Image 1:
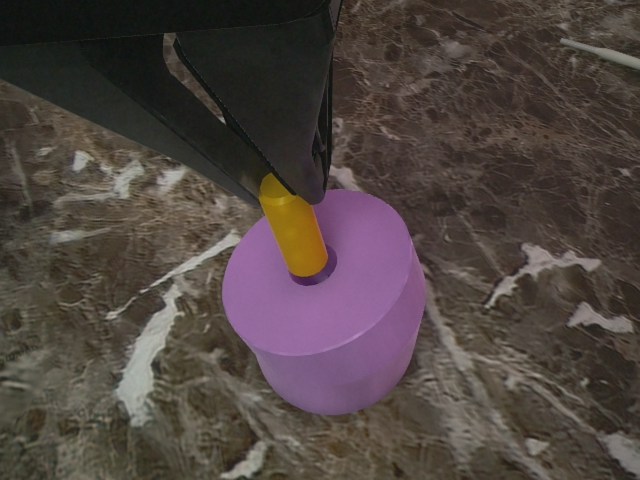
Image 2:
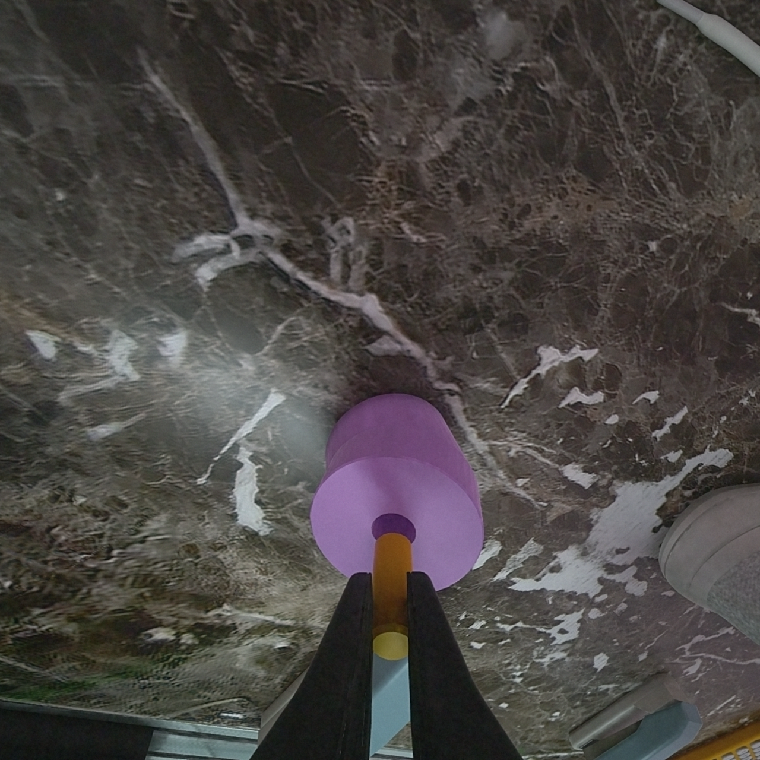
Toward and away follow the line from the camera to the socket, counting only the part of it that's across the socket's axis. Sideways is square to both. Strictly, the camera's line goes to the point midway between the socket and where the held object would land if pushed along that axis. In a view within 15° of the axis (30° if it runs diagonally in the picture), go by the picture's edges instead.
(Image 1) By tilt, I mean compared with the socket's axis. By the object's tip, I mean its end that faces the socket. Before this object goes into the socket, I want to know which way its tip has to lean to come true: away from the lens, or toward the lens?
Toward the lens
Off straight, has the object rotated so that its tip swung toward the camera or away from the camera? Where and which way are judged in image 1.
Away from the camera
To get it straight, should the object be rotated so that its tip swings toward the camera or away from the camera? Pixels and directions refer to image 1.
Toward the camera
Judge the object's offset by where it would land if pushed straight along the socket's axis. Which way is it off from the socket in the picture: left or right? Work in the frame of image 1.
Left
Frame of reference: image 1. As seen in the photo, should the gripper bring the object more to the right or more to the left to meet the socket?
It should bring it more to the right.
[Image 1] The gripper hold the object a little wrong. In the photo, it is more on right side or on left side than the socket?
Left side
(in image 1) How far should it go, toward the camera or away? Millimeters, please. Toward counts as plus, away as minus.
-2 mm
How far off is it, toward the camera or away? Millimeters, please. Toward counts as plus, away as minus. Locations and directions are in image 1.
+2 mm
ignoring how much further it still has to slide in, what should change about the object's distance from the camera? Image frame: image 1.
make it farther
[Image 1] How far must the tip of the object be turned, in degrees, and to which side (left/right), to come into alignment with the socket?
6 degrees, right
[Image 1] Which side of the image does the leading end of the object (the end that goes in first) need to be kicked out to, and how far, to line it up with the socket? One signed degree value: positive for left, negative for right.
-6°
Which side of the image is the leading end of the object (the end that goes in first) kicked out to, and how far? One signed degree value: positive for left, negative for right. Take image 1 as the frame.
6°
